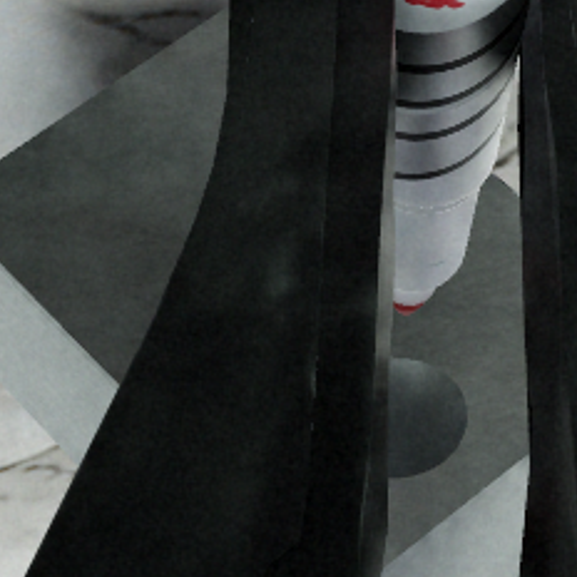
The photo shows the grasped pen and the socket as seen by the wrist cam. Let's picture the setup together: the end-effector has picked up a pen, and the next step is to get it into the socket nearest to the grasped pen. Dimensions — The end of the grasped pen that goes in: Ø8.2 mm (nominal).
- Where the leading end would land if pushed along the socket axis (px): (422, 415)
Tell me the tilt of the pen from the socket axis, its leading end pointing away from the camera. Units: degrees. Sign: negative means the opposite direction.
+20
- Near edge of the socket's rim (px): (405, 477)
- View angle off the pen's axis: 18 degrees
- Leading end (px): (405, 306)
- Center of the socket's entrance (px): (395, 417)
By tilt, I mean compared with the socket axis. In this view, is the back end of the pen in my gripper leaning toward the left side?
No
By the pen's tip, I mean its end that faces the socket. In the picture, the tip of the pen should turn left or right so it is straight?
right
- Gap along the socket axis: 15 mm
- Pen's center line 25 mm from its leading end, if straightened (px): (373, 104)
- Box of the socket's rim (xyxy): [324, 358, 467, 478]
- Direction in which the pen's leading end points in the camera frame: [0.06, 0.43, 0.90]
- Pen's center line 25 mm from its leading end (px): (417, 199)
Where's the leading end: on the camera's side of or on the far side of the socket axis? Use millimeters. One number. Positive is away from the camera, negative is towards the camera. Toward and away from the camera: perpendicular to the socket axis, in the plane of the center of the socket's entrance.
0
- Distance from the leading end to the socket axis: 2 mm
